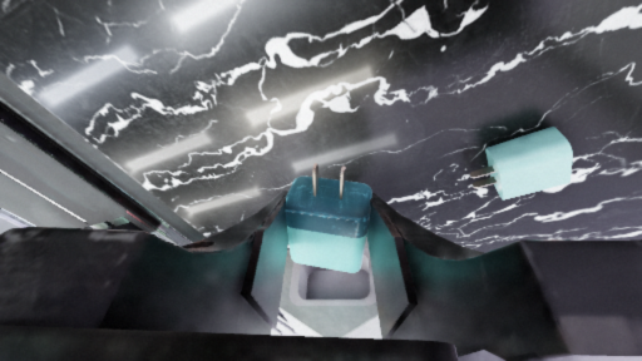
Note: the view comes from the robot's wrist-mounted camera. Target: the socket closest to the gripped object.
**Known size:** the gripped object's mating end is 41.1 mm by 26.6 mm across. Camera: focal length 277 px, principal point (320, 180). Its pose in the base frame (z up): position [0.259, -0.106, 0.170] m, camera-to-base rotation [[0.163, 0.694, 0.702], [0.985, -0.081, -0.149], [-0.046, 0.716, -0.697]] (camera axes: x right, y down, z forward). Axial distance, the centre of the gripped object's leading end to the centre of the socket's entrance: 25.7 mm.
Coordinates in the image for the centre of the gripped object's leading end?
(328, 251)

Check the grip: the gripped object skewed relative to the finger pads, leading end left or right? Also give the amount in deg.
0°

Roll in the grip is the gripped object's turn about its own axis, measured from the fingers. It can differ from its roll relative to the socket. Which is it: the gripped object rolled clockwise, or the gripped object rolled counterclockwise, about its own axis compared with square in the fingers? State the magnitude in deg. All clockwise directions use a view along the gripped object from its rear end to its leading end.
10° clockwise

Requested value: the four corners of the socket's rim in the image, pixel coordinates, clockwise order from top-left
(301, 254), (367, 252), (371, 299), (296, 300)

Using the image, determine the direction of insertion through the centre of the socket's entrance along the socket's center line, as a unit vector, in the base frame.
[1.00, 0.00, 0.00]

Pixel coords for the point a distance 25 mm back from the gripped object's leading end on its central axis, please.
(328, 222)

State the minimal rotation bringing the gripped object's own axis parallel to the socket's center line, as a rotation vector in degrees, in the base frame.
[0, 7, 8]

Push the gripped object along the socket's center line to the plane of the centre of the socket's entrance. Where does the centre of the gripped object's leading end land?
(333, 271)

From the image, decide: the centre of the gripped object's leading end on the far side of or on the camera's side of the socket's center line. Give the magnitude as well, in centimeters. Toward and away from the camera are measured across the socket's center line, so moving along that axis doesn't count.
0.22 cm to the far side

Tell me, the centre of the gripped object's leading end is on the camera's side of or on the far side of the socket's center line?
far side

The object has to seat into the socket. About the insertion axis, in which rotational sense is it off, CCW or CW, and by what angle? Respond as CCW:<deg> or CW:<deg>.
CW:9

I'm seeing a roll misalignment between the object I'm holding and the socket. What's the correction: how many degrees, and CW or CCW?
9° CCW

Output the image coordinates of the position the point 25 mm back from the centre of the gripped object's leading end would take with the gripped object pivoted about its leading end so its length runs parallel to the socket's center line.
(321, 227)

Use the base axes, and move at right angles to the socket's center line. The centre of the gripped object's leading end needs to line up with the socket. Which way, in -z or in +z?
+z

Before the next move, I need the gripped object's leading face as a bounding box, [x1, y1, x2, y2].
[290, 231, 363, 275]

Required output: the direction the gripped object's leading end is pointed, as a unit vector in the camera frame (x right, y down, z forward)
[0.01, 0.78, 0.62]

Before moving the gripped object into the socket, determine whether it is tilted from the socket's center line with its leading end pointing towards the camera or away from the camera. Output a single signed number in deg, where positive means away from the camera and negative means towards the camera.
-5

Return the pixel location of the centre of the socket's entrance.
(333, 275)

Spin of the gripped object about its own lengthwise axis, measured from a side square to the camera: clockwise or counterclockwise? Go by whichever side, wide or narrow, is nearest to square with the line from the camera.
clockwise
